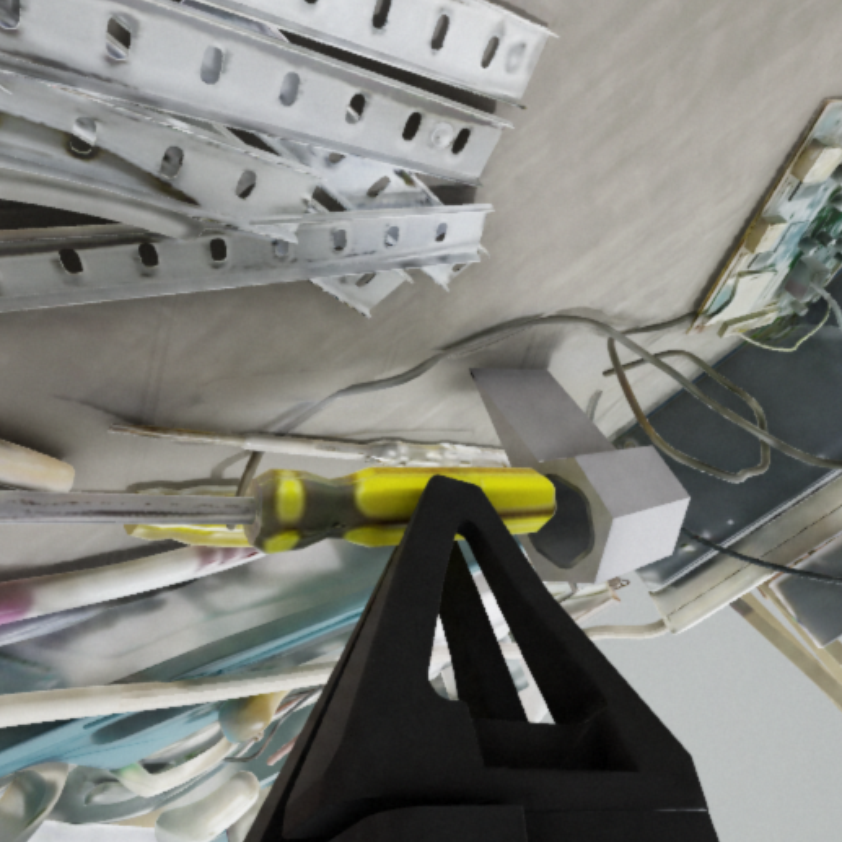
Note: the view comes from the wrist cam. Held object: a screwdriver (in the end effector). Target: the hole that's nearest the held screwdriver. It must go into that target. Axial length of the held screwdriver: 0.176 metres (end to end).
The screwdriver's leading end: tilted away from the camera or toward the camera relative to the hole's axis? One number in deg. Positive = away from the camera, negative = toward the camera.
-4
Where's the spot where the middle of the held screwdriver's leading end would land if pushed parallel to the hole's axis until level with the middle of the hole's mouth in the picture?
[551, 498]
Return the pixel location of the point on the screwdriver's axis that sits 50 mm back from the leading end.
[403, 502]
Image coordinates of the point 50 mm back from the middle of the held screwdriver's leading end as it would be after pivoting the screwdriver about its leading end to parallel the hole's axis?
[413, 527]
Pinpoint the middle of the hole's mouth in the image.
[557, 520]
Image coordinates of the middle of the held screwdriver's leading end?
[544, 500]
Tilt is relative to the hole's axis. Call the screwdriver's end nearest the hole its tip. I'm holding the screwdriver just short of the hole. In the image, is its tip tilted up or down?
Down
